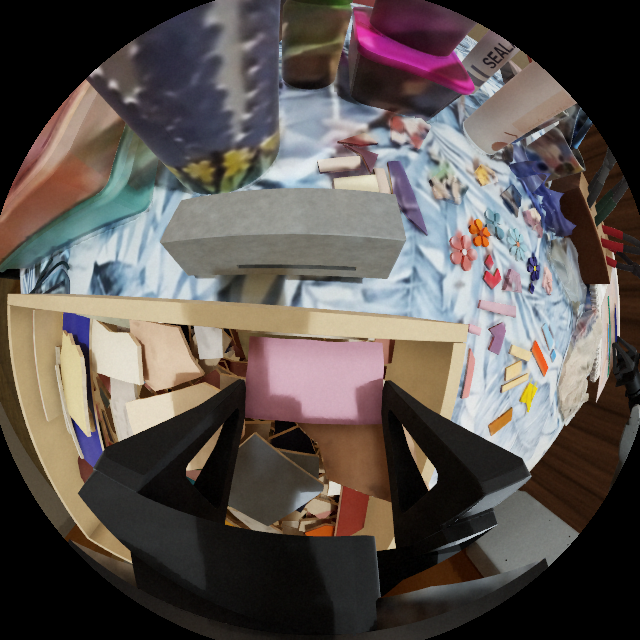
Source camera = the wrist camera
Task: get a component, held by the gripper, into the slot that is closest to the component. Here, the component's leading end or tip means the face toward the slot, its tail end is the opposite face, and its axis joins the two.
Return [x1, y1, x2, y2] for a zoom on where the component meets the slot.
[170, 180, 460, 470]
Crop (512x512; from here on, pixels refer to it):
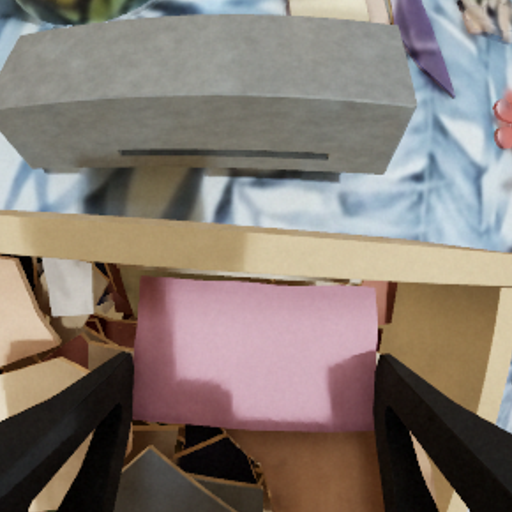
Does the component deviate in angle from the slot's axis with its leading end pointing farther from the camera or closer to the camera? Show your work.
If it were straight, the component would be seen about 74° from end-on
It's seen about 83° from end-on
Its tail end leans 83 - 74 = 9° farther from the camera, so its leading end points closer to the camera
So: Closer
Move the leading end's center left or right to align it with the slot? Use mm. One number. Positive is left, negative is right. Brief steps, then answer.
Leading end at (257, 282), slot at (220, 152)
Gap along the axis ≈ 42.2 mm
Pushed straight in, it lands at (263, 157)
Its miss has a component of 43.7 px right
Scale that way ≈ 3.06 px/mm
Offset = 43.7 / 3.06 = 14.3 mm
So: 14.3
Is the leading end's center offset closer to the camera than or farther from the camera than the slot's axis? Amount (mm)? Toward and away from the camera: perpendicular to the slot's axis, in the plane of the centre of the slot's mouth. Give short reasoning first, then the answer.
Leading end at (257, 282), slot at (220, 152)
Gap along the axis ≈ 42.2 mm
Pushed straight in, it lands at (263, 157)
Its miss has a component of 1.3 px farther from the camera
Scale that way ≈ 1.68 px/mm
Offset = 1.3 / 1.68 = 0.8 mm
So: Farther, 0.8 mm
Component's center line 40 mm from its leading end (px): (251, 420)
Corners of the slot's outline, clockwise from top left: (117, 149), (329, 153), (327, 160), (120, 156)
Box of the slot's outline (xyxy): [117, 149, 329, 160]
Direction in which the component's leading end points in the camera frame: [0.04, -0.98, 0.20]
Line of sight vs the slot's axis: 56°
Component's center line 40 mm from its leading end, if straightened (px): (250, 424)
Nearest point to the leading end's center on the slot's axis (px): (207, 277)
